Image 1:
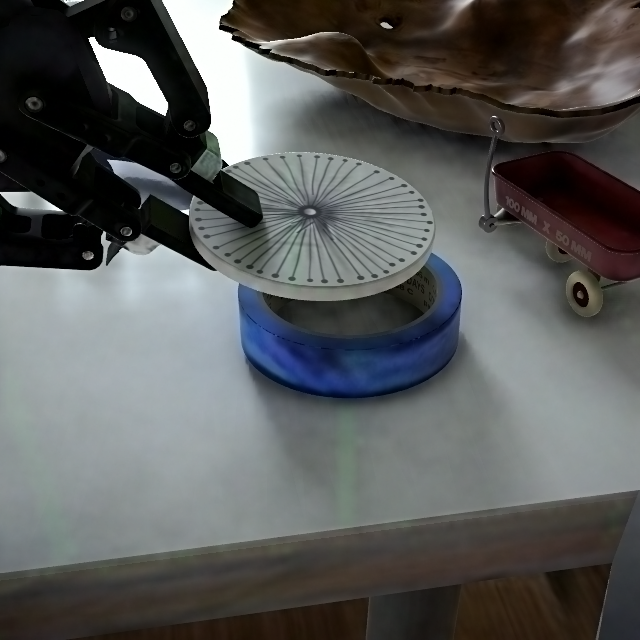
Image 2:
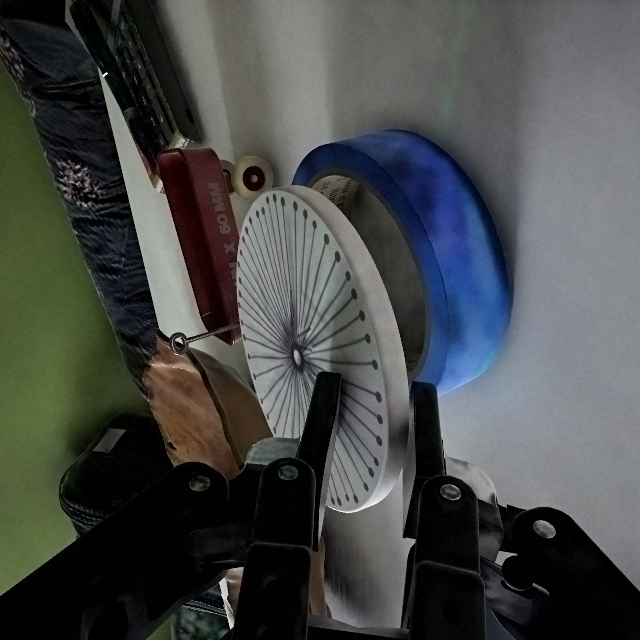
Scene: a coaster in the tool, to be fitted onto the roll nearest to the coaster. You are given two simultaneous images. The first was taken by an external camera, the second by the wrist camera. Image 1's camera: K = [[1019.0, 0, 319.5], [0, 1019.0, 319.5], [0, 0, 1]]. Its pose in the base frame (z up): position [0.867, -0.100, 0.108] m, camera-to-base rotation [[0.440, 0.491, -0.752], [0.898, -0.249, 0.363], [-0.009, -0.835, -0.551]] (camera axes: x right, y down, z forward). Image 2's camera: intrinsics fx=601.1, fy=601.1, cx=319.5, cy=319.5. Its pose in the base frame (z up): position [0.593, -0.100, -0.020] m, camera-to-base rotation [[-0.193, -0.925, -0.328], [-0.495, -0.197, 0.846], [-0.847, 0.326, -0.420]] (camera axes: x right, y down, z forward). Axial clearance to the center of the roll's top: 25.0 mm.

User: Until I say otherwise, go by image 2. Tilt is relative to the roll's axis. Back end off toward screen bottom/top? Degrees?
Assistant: Toward screen top, 7.0°
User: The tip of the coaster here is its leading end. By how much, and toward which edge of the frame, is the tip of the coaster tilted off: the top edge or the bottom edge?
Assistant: 7.0° toward the bottom edge
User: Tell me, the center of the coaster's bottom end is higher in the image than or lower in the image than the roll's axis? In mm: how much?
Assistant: lower, 15.8 mm
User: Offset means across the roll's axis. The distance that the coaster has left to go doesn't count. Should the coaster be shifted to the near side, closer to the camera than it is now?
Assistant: No
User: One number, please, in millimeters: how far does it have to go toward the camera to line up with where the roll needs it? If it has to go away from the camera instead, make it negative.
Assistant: -6.5 mm
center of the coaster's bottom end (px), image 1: (311, 228)
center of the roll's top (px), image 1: (349, 286)
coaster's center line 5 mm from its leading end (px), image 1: (312, 218)
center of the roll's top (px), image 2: (354, 282)
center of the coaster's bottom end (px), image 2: (317, 347)
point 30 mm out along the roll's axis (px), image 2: (279, 309)
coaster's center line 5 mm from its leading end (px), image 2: (303, 350)
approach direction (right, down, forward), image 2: [0.85, -0.33, 0.42]
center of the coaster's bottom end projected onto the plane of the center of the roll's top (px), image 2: (379, 321)
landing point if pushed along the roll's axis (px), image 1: (312, 279)
